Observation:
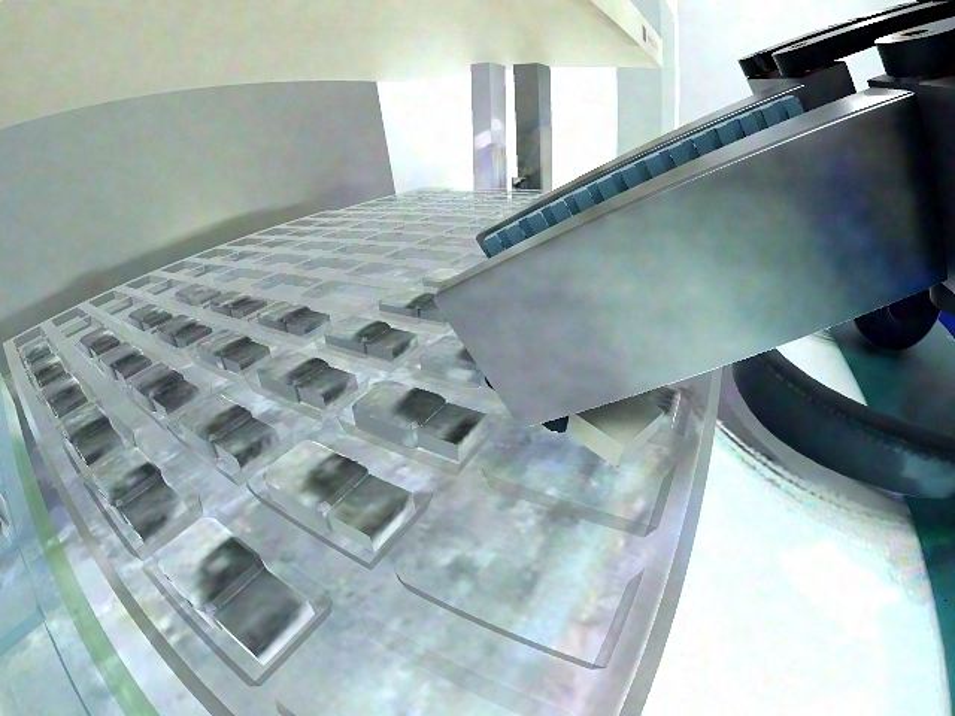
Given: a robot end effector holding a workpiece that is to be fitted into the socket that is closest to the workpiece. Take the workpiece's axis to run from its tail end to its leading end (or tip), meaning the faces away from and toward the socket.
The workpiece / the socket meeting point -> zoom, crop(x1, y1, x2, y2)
crop(280, 246, 750, 716)
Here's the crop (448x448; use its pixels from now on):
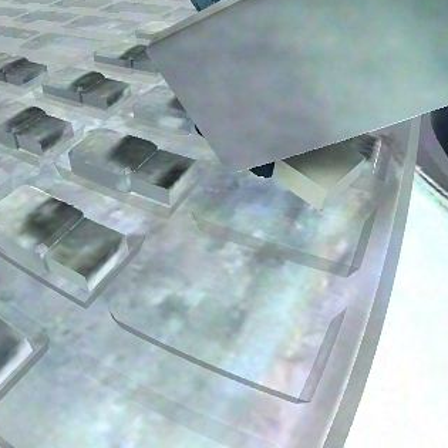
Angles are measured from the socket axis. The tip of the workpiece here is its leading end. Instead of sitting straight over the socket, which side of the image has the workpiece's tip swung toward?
Left
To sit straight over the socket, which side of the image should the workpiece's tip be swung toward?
Right
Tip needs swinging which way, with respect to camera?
Toward the camera.
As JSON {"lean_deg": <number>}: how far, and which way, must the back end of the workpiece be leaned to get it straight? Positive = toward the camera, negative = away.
{"lean_deg": -4}
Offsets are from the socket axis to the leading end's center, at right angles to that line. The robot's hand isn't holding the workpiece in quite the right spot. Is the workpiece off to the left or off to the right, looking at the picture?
It's off to the left.
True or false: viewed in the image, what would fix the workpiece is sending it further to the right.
True
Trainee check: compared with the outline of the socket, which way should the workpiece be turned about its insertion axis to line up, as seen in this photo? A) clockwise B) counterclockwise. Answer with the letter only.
B
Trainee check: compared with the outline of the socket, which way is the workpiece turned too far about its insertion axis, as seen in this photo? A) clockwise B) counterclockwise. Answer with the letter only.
A
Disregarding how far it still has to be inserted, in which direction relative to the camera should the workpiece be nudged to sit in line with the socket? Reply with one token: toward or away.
away
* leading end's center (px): [272, 155]
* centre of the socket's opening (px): [287, 209]
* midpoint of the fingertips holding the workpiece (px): [227, 59]
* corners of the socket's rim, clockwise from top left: [229, 162], [378, 201], [359, 268], [187, 214]
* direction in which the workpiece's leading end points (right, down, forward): [-0.05, 0.83, 0.56]
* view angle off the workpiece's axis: 51°
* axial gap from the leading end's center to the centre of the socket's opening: 1.41 cm
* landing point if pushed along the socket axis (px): [267, 214]
